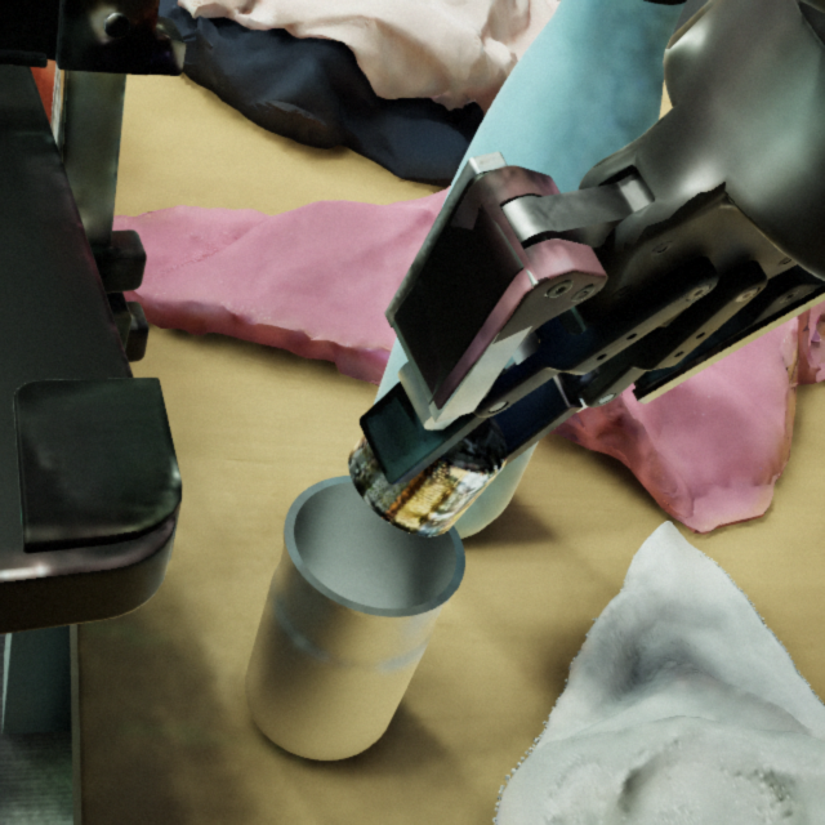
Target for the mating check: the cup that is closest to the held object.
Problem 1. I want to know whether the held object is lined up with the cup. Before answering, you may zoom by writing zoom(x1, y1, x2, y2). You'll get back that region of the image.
zoom(200, 390, 550, 740)
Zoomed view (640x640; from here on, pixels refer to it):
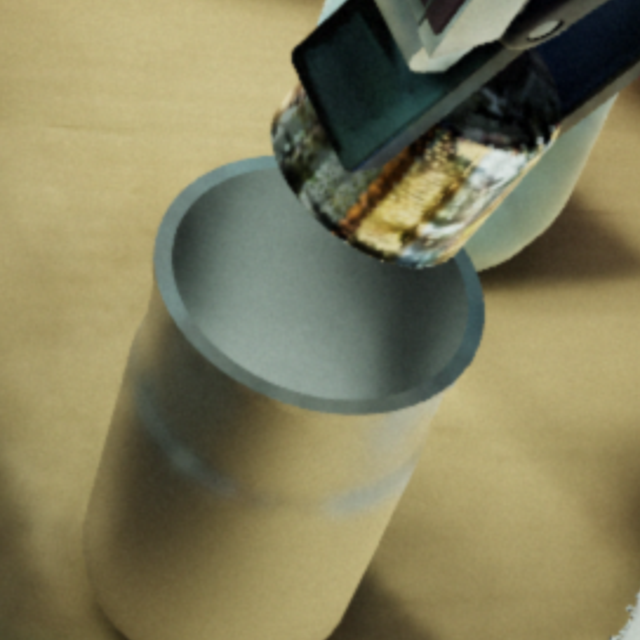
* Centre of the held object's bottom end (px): [368, 177]
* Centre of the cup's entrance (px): [321, 280]
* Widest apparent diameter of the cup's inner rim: 306 px
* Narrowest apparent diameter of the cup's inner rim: 219 px
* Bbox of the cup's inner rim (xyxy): [172, 171, 467, 401]
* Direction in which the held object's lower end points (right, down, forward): [-0.52, 0.67, 0.53]
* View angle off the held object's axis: 55°
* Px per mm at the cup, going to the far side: 4.3
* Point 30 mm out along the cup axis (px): [367, 156]
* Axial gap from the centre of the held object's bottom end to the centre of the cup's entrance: 22.9 mm
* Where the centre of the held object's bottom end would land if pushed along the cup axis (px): [333, 270]
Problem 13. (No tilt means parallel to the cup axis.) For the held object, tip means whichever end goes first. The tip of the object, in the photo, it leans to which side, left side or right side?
left
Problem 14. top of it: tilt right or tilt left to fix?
left
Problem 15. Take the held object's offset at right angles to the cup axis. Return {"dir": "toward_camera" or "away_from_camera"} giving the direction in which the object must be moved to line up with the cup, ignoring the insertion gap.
{"dir": "toward_camera"}
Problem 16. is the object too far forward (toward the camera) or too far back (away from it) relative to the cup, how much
too far back, 3.0 mm
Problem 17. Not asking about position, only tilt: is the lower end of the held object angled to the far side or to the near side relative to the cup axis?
Near side
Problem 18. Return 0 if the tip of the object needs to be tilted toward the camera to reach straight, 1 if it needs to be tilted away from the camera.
1
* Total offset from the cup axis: 3.3 mm
